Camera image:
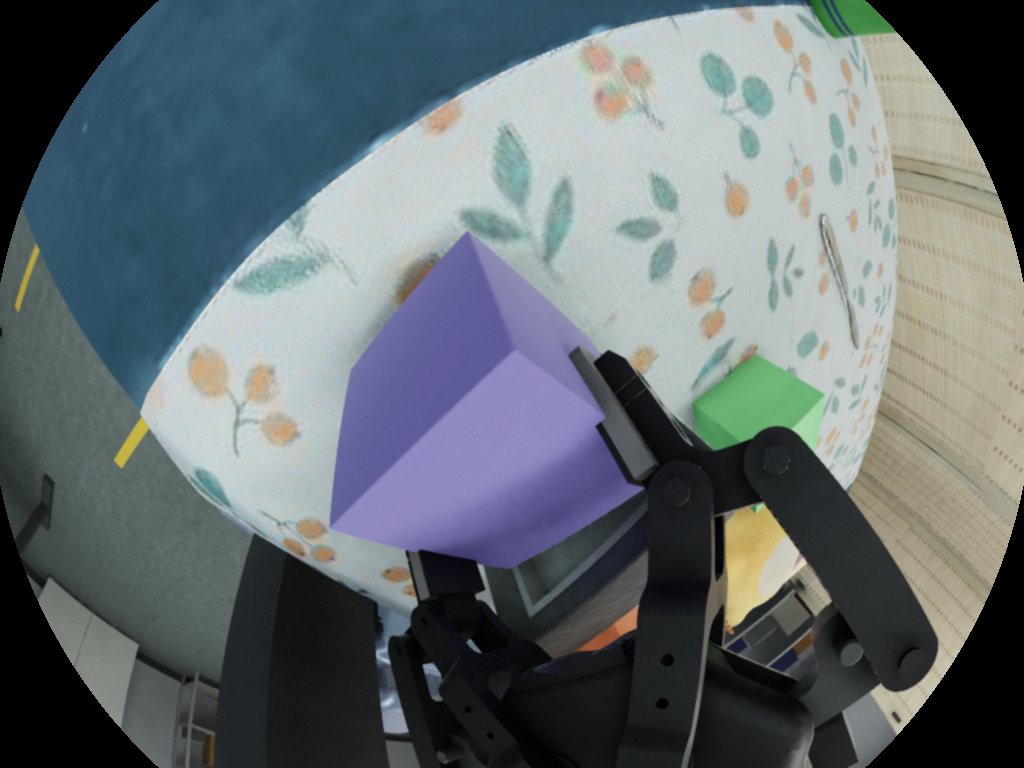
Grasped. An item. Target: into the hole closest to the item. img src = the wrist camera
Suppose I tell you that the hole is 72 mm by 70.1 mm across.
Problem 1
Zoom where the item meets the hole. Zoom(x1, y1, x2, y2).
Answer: zoom(200, 220, 700, 720)
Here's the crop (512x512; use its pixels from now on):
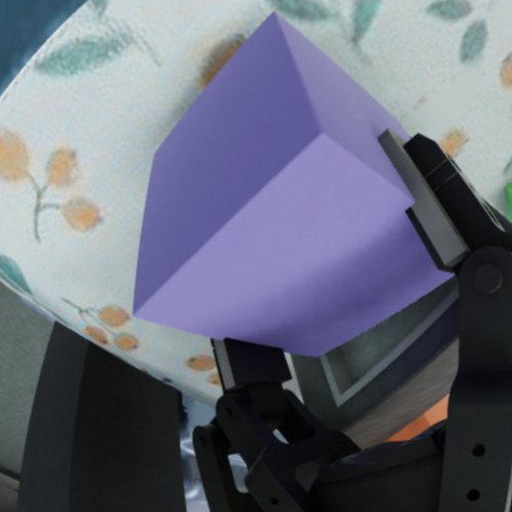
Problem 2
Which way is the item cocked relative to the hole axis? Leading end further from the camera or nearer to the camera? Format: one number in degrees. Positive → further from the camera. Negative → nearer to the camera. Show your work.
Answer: Leading end at (363, 235)
50 mm back along its center line: (260, 180)
If it were straight, that would be at (248, 181)
The difference has a component of 8.8 px nearer to the camera
At about 1.09 px/mm, that's 8.8 / 1.09 = 8.1 mm
Its tail end leans asin(8.1 / 50) = 9° that way, so its leading end points further from the camera
So: +9
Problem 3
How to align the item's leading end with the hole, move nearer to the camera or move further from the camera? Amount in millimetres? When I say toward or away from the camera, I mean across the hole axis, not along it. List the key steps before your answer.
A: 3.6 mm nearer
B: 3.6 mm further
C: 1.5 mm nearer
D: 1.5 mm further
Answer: Leading end at (363, 235), hole at (367, 272)
Gap along the axis ≈ 10.6 mm
Pushed straight in, it lands at (382, 244)
Its miss has a component of 2.4 px nearer to the camera
Scale that way ≈ 1.65 px/mm
Offset = 2.4 / 1.65 = 1.5 mm
So: D
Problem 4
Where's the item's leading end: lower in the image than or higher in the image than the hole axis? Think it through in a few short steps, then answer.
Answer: Leading end at (363, 235), hole at (367, 272)
Gap along the axis ≈ 10.6 mm
Pushed straight in, it lands at (382, 244)
Its miss has a component of 30.8 px toward the top of the picture
Scale that way ≈ 2.52 px/mm
Offset = 30.8 / 2.52 = 12.2 mm
So: Higher
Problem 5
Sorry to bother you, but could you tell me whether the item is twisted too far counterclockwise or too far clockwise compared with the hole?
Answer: Clockwise
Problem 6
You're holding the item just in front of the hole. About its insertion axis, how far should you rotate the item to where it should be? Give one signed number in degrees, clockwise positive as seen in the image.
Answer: -12°
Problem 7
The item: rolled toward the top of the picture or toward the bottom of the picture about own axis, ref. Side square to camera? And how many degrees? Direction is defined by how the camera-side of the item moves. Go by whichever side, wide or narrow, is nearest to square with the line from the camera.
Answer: Down, 33°
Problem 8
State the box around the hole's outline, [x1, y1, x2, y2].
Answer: [298, 162, 479, 395]
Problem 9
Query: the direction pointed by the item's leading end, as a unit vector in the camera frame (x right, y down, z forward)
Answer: [0.68, 0.44, 0.59]
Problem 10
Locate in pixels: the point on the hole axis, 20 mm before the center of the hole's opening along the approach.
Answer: (329, 257)
